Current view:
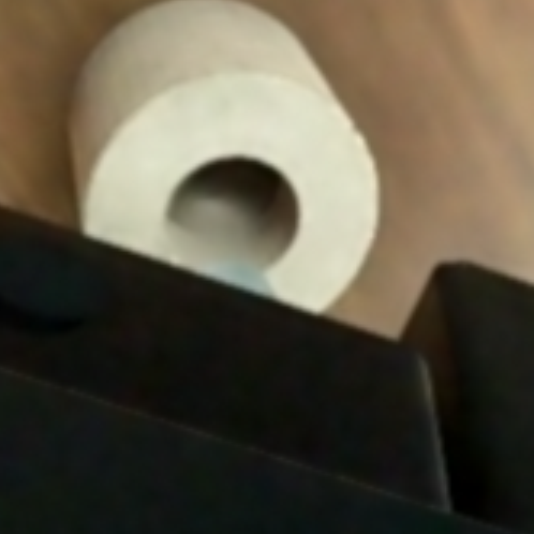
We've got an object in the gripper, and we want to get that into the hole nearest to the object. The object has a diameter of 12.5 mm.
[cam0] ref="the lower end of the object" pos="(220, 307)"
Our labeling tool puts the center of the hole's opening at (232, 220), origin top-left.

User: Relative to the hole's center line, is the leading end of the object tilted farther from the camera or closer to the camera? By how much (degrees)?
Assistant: Closer, 4°

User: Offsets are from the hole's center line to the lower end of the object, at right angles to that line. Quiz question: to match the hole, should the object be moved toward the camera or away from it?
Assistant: Toward it

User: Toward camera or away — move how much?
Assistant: 6.2 mm toward the camera.

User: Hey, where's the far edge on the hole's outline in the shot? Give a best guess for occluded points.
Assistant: (251, 277)

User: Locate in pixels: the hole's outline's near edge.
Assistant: (212, 159)

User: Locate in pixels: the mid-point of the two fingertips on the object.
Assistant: (265, 382)

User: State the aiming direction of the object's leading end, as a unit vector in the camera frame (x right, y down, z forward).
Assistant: [-0.23, -0.53, 0.81]

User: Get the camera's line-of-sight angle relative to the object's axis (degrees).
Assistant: 34°

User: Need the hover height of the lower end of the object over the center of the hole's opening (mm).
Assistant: 7.7 mm

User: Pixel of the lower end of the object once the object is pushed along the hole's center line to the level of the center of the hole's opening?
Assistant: (211, 276)

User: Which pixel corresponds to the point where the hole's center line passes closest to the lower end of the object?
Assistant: (243, 249)
